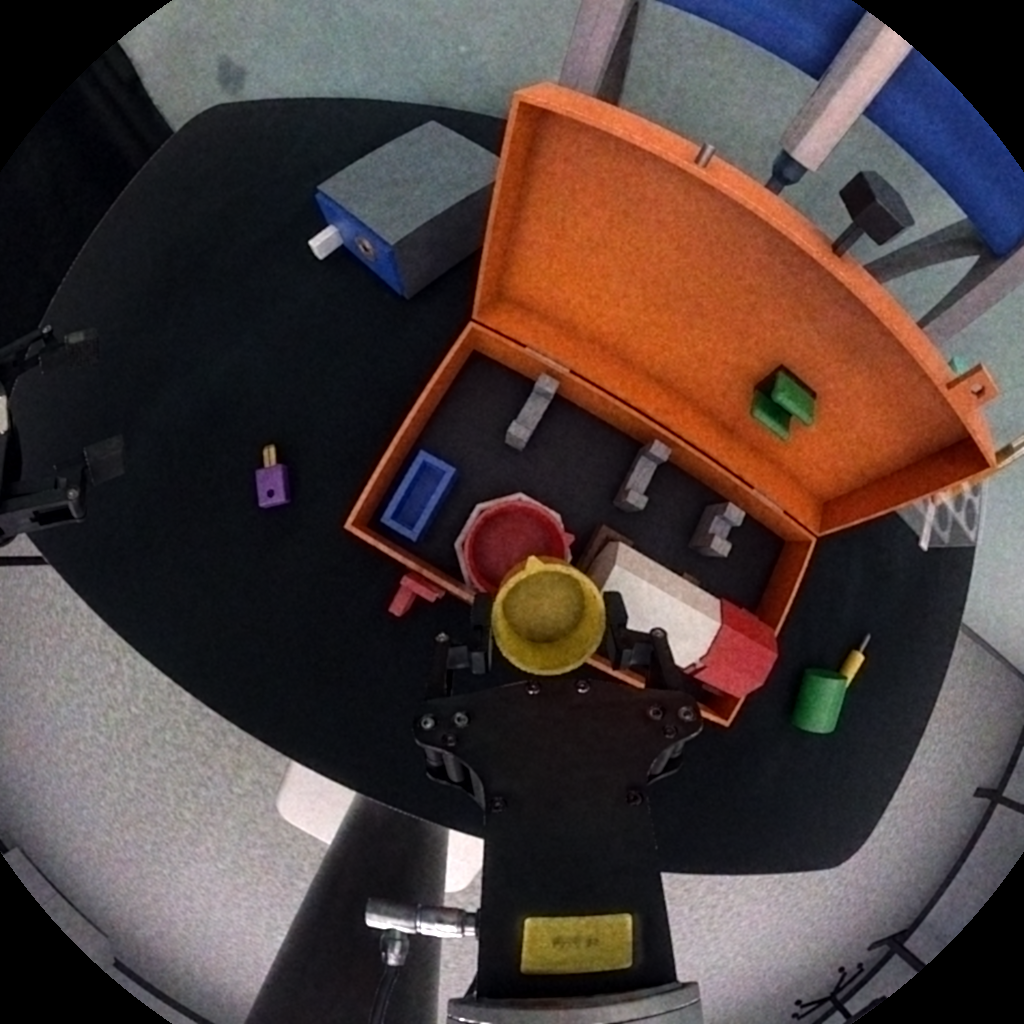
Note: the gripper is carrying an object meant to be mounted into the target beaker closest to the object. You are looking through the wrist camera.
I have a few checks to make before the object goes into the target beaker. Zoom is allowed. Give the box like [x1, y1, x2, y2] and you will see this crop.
[370, 450, 660, 740]
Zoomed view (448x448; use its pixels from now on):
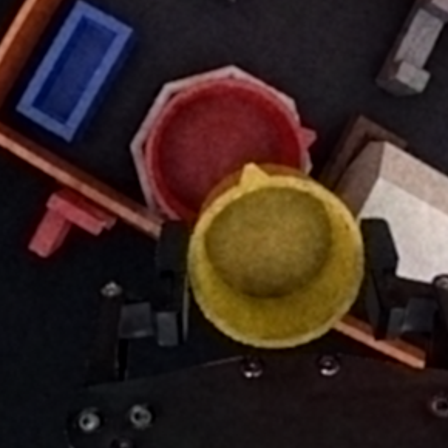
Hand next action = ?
Tilt the object's rear end 4 degrees right, pivoting on its leading end. Shift the object 13.2 mm left and 25.5 mm up in the image. Then slide it straight in.
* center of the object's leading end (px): [267, 235]
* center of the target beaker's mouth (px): [226, 158]
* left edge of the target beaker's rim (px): [151, 158]
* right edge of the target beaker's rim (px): [300, 158]
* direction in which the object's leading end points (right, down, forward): [0.02, 0.03, 1.00]
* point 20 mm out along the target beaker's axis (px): [230, 160]
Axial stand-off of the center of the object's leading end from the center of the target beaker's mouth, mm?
Unclear from nearly end-on: probably 0 to 16 mm. A look from the side would help.
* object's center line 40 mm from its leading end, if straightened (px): [287, 257]
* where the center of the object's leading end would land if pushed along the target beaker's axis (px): [264, 231]
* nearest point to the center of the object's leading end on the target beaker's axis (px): [228, 159]
